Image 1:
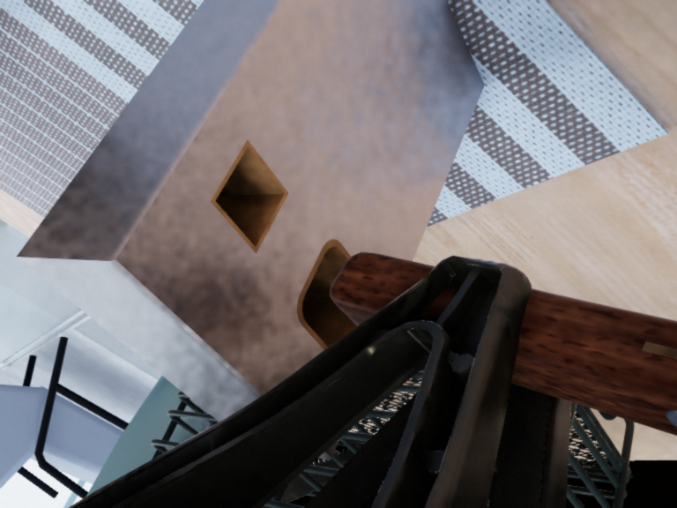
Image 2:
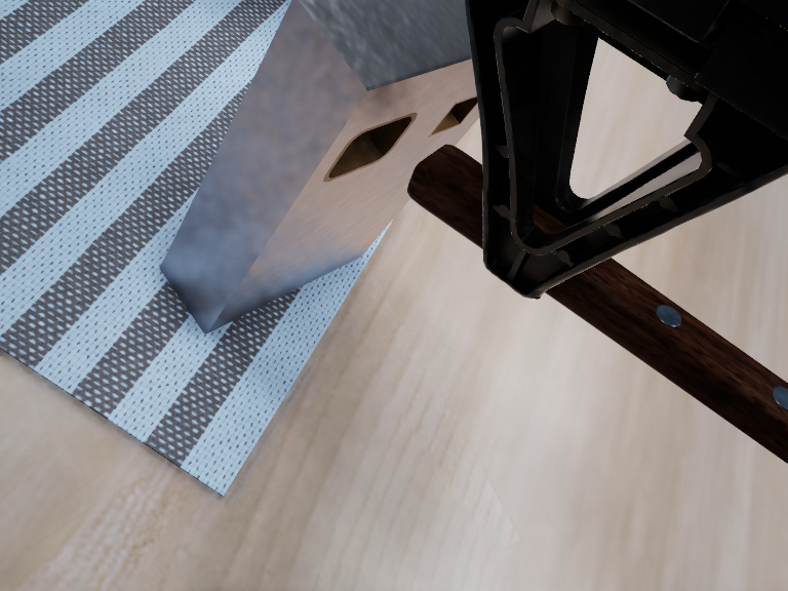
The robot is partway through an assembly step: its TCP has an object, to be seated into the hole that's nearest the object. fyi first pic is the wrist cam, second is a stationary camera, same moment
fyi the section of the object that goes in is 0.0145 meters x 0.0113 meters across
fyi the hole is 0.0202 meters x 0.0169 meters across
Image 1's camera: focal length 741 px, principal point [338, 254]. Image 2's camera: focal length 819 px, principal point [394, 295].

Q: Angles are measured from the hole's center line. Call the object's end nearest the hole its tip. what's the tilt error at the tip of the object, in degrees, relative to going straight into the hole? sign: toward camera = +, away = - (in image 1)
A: -15°
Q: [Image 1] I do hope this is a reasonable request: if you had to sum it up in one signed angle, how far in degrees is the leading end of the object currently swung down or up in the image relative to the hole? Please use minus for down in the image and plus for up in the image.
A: +8°
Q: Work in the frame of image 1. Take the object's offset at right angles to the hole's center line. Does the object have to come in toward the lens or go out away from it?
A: out
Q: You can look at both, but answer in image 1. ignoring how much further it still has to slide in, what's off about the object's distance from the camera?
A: it's too close
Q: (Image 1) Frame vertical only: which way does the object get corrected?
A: Toward the bottom
